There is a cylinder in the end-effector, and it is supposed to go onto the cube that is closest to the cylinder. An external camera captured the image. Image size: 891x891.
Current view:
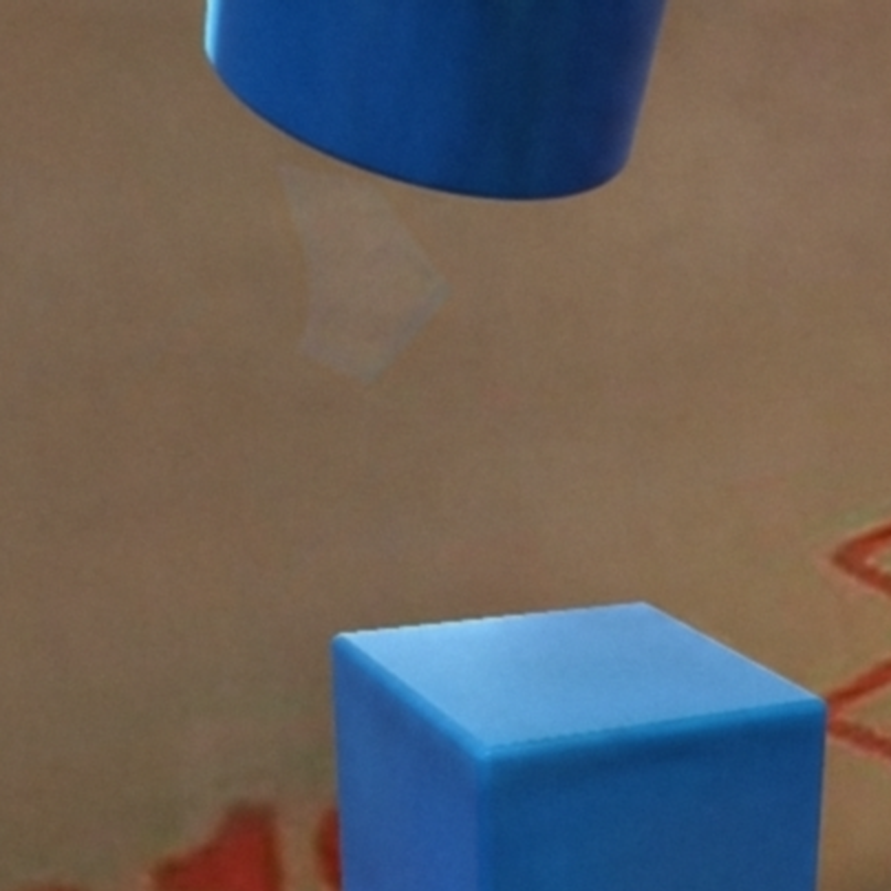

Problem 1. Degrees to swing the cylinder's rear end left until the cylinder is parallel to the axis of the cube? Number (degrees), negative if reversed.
11
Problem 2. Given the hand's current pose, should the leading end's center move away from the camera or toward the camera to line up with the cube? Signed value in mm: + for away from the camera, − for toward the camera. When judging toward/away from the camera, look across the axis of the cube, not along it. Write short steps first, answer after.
Leading end at [424, 99], cube at [574, 665]
Gap along the axis ≈ 40.6 mm
Pushed straight on, it lands at [436, 641]
Its miss has a component of 22.3 px away from the camera
Scale that way ≈ 3.76 px/mm
Offset = 22.3 / 3.76 = 5.9 mm
So: -5.9
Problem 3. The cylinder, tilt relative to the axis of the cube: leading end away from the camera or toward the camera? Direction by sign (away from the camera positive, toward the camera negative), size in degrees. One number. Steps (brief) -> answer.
If it were straight, the cylinder would be seen about 88° from end-on
It's seen about 67° from end-on
Its rear end leans 88 - 67 = 21° toward the camera, so its leading end points away from the camera
So: 21
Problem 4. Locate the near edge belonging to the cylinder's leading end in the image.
[402, 188]
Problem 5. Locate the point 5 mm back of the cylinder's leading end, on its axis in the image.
[436, 31]
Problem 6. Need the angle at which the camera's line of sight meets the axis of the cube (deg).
72 degrees
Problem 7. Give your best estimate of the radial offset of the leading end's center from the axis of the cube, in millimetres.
12.3 mm
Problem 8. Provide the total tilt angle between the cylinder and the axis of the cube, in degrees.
24 degrees
